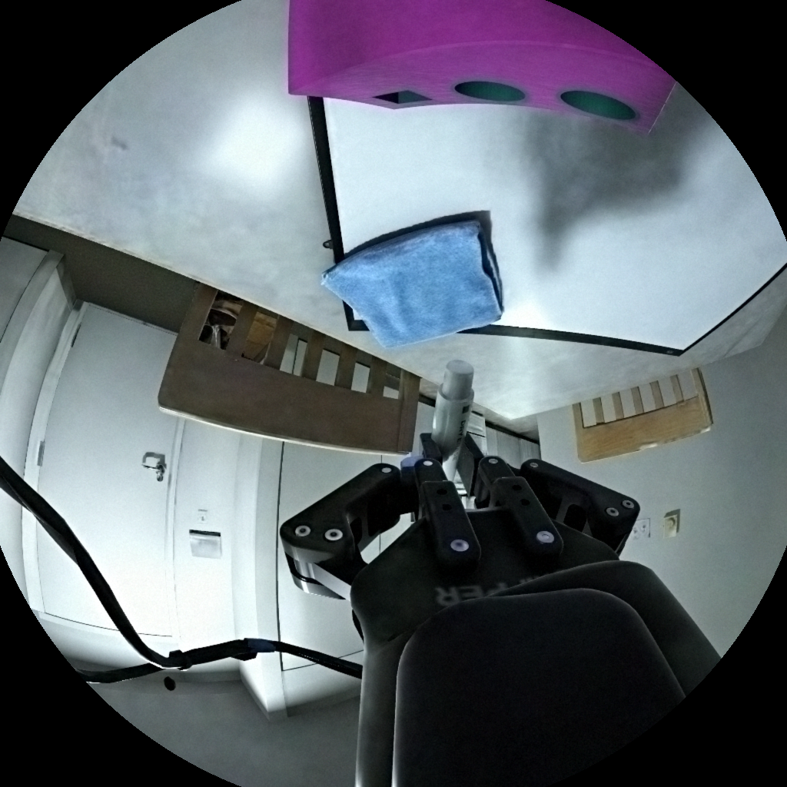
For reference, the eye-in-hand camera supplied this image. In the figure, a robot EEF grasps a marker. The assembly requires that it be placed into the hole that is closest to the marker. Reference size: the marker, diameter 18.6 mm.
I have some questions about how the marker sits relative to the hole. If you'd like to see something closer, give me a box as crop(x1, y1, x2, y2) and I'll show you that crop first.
crop(260, 0, 750, 490)
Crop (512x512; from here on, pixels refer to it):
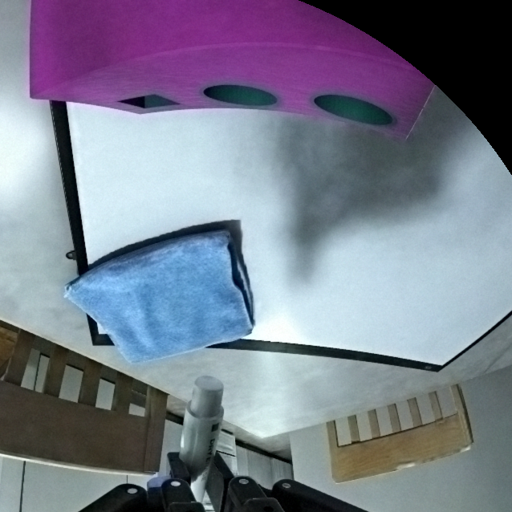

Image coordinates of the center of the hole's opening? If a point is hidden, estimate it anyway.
[240, 95]

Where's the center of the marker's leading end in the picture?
[209, 382]

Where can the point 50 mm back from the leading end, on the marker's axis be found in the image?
[195, 462]

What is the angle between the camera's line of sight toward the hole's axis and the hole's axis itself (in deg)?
73 degrees

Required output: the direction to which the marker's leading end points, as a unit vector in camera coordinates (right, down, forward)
[0.01, -0.80, -0.60]

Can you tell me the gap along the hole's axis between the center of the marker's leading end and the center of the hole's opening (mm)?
113 mm

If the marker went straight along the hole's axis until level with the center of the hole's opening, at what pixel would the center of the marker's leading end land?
[239, 95]

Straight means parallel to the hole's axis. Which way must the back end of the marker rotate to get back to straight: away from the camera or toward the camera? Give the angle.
Away from the camera, 6°

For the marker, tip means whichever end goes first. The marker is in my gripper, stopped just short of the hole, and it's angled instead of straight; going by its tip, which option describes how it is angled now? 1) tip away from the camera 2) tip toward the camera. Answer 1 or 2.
1

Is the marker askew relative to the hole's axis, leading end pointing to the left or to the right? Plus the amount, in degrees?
Left, 1 degree

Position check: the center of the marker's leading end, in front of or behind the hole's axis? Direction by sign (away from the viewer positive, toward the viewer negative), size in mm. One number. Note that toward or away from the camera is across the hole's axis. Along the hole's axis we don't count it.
0
